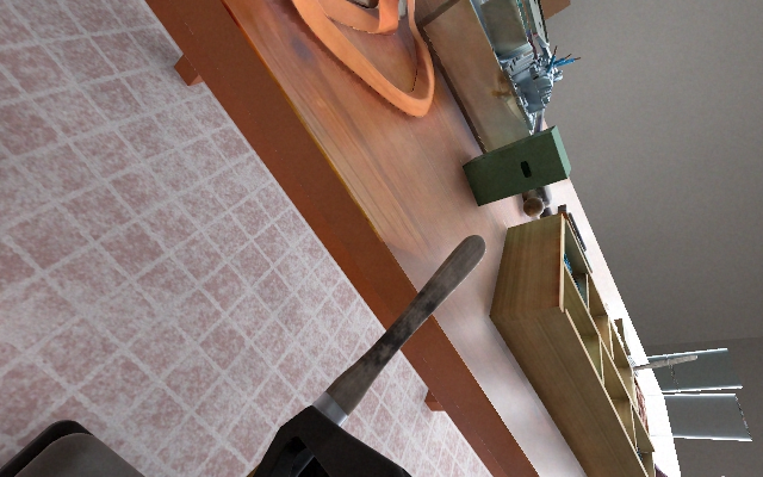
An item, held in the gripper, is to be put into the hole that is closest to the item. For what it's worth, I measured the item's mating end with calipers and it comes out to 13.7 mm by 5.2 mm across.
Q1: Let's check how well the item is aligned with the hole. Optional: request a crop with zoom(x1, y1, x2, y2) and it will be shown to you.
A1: zoom(410, 120, 610, 320)
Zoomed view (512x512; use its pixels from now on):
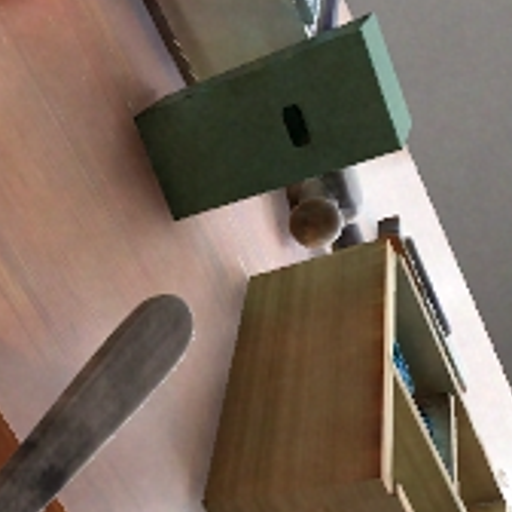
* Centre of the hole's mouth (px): [296, 126]
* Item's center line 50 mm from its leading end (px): [29, 480]
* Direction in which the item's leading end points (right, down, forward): [0.66, -0.60, 0.46]
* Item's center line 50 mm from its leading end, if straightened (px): [95, 427]
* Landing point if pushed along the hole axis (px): [317, 117]
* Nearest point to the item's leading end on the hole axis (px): [148, 317]
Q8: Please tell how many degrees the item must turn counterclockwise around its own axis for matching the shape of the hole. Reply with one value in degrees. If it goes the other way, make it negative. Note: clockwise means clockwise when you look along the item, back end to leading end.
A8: -5
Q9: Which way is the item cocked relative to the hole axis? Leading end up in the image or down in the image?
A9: Up
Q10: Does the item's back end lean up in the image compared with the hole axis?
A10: No
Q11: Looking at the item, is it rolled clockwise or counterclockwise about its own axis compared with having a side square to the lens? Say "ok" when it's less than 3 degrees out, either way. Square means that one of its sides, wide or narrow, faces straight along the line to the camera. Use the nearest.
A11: Clockwise
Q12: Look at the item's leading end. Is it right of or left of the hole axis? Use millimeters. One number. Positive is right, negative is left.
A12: 6.5
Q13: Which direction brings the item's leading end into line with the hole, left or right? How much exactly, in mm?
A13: Left, 6.5 mm
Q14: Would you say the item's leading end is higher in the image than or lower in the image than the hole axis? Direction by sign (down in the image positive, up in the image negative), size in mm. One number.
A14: -3.8
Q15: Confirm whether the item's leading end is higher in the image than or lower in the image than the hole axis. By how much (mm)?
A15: Higher, 3.8 mm
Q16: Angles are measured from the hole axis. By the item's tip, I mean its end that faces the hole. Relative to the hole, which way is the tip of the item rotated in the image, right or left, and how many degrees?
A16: Right, 14 degrees
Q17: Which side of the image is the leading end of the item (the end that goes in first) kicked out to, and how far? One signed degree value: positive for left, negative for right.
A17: -14°
